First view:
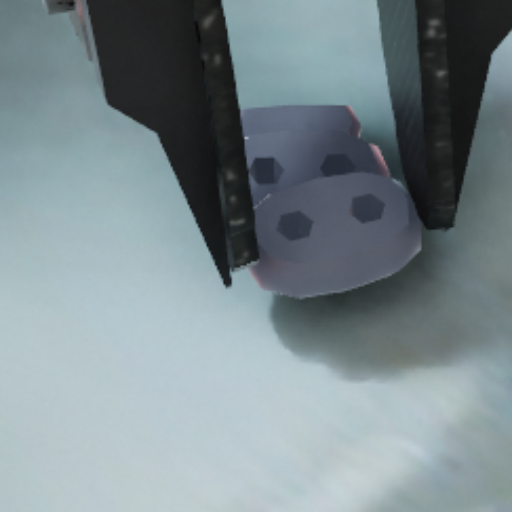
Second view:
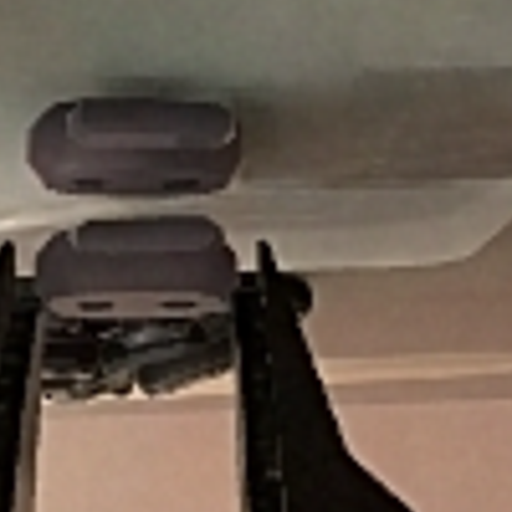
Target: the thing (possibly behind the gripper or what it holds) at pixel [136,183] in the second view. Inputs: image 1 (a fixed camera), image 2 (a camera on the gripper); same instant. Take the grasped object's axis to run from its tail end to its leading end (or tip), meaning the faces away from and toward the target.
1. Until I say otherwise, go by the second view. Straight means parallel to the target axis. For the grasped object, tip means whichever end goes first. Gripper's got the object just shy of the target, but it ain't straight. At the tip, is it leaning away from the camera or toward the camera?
Away
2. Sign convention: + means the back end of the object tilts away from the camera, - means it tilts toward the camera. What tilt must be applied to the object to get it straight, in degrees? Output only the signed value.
+4.5
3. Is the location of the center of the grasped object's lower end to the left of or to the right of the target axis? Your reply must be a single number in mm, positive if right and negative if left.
-0.2
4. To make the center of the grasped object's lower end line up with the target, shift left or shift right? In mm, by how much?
Right, 0.2 mm
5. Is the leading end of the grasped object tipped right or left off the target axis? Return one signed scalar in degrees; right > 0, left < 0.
1.0
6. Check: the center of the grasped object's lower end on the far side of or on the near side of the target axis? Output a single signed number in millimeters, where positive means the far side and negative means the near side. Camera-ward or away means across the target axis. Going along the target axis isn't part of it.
14.3
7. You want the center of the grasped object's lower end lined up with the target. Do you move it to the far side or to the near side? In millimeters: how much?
Near side, 14.3 mm
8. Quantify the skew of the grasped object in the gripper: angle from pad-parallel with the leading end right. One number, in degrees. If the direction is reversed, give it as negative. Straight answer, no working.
0.0
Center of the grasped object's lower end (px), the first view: (331, 252)
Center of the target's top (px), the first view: (301, 168)
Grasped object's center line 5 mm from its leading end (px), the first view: (331, 227)
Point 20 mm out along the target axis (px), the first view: (303, 75)
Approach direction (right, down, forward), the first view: [-0.15, 0.41, 0.90]
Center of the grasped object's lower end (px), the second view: (135, 240)
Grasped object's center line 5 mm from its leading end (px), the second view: (135, 285)
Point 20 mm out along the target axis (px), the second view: (141, 390)
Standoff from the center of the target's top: 2.8 mm
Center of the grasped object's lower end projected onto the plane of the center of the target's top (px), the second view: (135, 214)
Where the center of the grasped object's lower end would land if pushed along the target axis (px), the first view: (331, 264)
